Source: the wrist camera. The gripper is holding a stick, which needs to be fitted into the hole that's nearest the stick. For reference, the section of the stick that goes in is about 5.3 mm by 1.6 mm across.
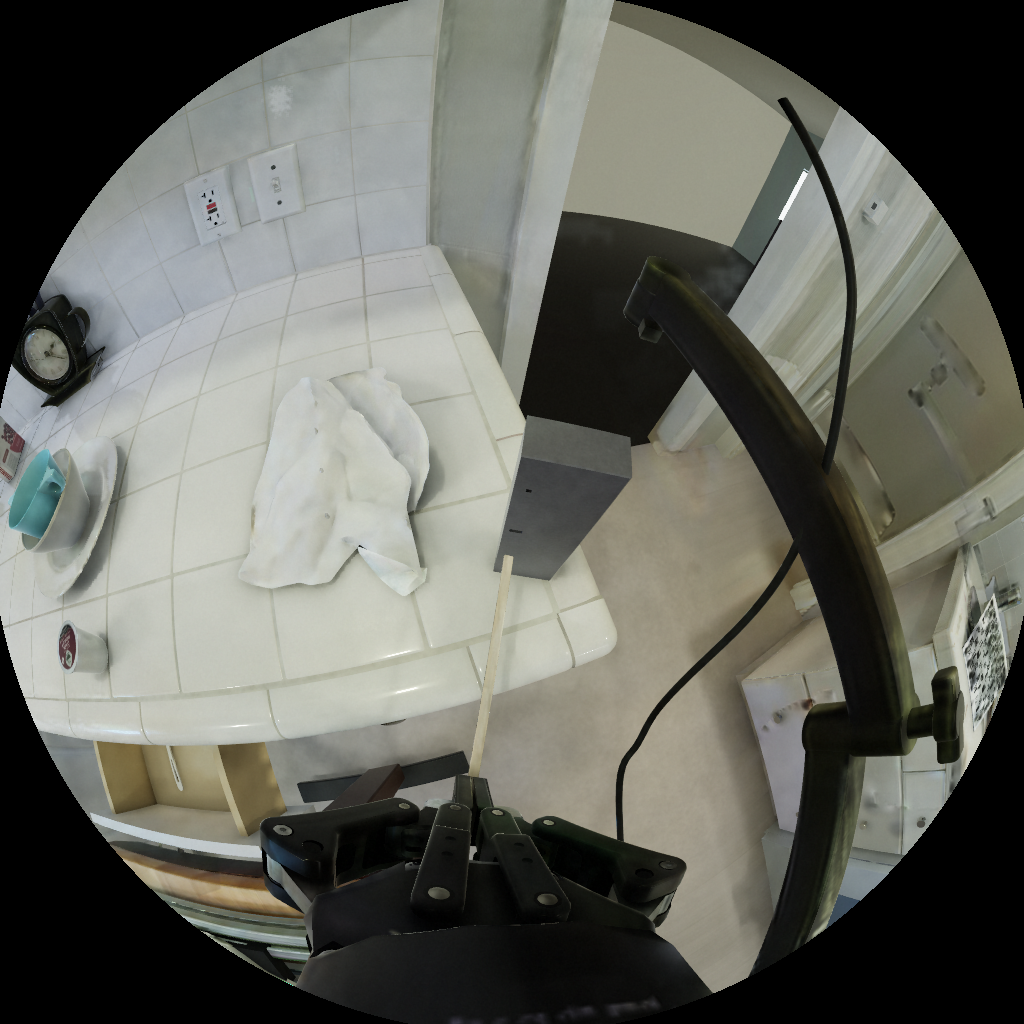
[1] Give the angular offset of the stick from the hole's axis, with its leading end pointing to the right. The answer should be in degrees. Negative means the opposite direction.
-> 1
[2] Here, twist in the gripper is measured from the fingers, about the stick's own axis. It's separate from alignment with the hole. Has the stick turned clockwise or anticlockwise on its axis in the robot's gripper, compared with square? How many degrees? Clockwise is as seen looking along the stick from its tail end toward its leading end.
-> Hard to tell from this view: somewhere between 14 deg clockwise and 34 deg anticlockwise. I'd look again from closer, or from another side.
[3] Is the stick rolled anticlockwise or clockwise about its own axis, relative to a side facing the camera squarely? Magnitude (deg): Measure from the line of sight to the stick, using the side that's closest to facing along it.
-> Hard to tell from this view: somewhere between 38 deg clockwise and 9 deg anticlockwise. I'd look again from closer, or from another side.
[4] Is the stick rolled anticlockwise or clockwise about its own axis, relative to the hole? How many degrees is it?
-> Hard to tell from this view: probably between 42 deg clockwise and 5 deg anticlockwise. A closer look or another angle would help.
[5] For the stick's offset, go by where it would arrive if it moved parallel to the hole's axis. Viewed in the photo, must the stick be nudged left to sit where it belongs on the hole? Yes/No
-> No
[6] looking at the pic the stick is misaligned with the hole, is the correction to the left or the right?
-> to the right
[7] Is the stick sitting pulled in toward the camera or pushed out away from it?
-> Pushed out away from the camera, 9 mm.
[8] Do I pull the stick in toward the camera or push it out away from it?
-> Pull it in toward the camera, 9 mm.
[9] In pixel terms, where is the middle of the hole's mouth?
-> [515, 531]
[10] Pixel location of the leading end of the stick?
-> [508, 555]
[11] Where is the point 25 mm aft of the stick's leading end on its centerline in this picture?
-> [501, 601]
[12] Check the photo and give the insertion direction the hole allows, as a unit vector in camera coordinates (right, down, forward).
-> [0.14, -0.89, 0.44]
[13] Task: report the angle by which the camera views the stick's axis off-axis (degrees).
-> 71
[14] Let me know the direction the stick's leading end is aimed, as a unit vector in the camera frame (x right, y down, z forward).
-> [0.15, -0.89, 0.43]
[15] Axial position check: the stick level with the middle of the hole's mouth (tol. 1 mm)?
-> no
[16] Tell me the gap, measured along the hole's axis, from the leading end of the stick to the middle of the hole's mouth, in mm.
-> 11
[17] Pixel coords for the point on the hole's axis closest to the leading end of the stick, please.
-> [512, 550]
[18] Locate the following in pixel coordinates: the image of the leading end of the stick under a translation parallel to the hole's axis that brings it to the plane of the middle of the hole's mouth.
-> [511, 537]
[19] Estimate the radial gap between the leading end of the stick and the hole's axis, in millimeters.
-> 9
